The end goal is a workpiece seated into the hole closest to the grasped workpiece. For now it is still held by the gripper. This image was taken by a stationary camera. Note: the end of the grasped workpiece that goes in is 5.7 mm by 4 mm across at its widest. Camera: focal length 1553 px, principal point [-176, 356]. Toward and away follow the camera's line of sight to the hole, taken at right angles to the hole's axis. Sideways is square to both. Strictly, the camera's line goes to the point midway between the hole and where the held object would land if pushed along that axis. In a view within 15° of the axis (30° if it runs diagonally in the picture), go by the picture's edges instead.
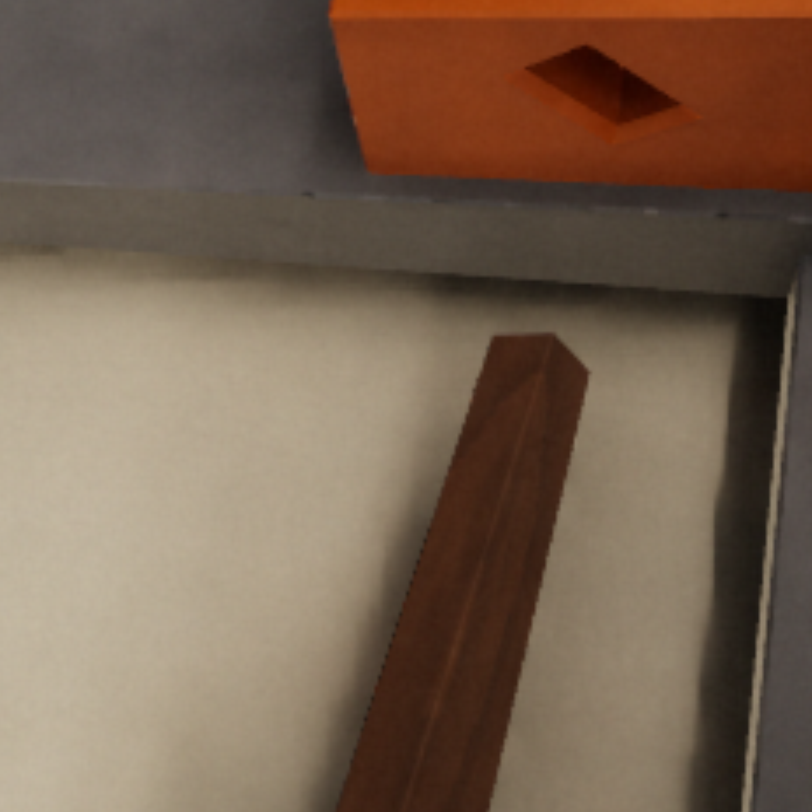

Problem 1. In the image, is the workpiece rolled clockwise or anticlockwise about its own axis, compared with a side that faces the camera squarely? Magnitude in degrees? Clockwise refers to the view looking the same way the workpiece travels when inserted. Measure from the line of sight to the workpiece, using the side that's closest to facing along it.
Anticlockwise, 32 deg

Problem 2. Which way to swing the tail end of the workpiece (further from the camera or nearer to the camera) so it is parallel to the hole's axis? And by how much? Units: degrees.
Further, 4 deg

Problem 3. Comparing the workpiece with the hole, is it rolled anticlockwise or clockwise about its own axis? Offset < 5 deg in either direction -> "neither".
Clockwise

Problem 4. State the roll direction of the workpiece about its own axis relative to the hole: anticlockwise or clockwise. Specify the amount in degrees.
Clockwise, 13 deg

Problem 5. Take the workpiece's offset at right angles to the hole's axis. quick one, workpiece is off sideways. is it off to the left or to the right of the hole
to the left

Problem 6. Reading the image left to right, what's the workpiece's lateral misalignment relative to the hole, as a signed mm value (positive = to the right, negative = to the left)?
-1.5 mm

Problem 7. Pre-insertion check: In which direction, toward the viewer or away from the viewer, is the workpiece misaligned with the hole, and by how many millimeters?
Away from the viewer, 1.6 mm

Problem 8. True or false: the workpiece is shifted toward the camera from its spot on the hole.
False

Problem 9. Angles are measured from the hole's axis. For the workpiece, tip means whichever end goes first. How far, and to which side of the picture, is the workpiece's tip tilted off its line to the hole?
7° to the right

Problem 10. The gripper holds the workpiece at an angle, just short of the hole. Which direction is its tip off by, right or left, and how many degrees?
Right, 7 degrees

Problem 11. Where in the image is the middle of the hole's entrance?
[600, 94]

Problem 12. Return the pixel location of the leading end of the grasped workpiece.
[541, 350]

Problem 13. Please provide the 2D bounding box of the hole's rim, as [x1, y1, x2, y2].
[515, 51, 685, 135]

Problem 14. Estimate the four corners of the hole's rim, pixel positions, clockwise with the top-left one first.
[515, 77], [585, 51], [685, 112], [614, 135]

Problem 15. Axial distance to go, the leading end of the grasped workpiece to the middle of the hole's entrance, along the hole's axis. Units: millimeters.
16.3 mm

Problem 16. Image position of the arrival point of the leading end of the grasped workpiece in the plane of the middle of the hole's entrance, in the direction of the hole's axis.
[572, 107]
